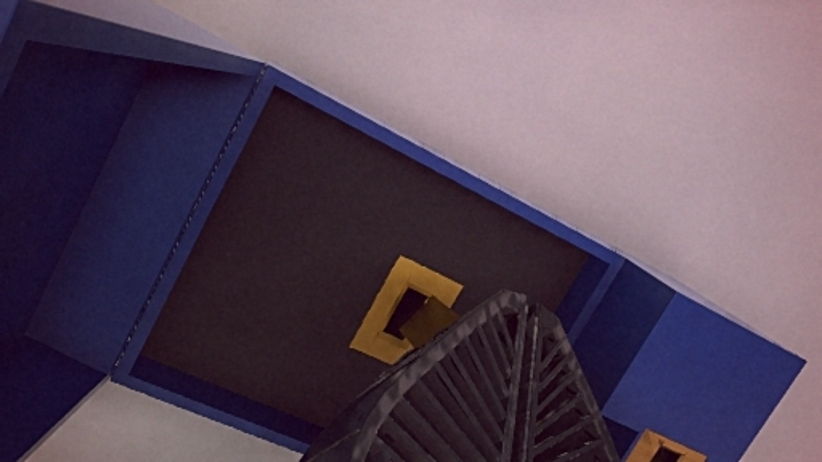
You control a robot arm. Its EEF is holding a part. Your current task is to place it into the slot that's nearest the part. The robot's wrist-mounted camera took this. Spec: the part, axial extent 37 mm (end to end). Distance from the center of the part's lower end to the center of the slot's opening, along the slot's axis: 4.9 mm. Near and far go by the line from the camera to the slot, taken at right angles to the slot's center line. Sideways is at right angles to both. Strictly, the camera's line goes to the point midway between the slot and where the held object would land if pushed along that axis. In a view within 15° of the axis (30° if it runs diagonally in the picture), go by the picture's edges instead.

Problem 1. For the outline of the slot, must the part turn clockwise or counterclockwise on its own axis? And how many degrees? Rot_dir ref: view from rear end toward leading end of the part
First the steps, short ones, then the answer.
Across its leading end, its midline runs from (405, 336) to (438, 301)
Matched to the slot, that would run from (411, 340) to (433, 297)
So it's rolled about 19° clockwise
Answer: Counterclockwise, 19 degrees
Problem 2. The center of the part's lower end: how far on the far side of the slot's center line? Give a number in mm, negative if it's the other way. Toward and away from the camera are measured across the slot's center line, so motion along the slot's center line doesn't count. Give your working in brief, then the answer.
Leading end at (422, 318), slot at (406, 316)
Gap along the axis ≈ 4.9 mm
Pushed straight in, it lands at (418, 310)
Its miss has a component of 0.0 px away from the camera
Scale that way ≈ 3.78 px/mm
Offset = 0.0 / 3.78 = 0.0 mm
Answer: 0.0
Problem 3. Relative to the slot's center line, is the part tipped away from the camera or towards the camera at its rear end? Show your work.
Leading end at (422, 318)
10 mm back along its center line: (433, 329)
If it were straight, that would be at (430, 336)
The difference has a component of 3.8 px towards the camera
At about 4.08 px/mm, that's 3.8 / 4.08 = 0.9 mm
Its rear end leans asin(0.9 / 10) = 5° that way, so its leading end points away from the camera
Answer: Towards
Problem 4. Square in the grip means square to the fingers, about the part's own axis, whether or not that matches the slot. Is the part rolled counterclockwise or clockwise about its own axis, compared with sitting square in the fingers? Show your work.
Across its leading end, its midline runs from (405, 336) to (438, 301)
Square in the fingers, that would run from (411, 340) to (433, 297)
So it's rolled about 18° clockwise
Answer: Clockwise
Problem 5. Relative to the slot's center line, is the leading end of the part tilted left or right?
Left
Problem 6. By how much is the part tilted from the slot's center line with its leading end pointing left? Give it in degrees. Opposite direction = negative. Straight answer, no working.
7
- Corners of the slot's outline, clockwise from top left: (407, 284), (434, 297), (405, 347), (378, 335)
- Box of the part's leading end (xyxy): [398, 295, 445, 342]
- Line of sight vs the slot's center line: 24 degrees
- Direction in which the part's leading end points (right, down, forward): [-0.25, -0.13, 0.96]
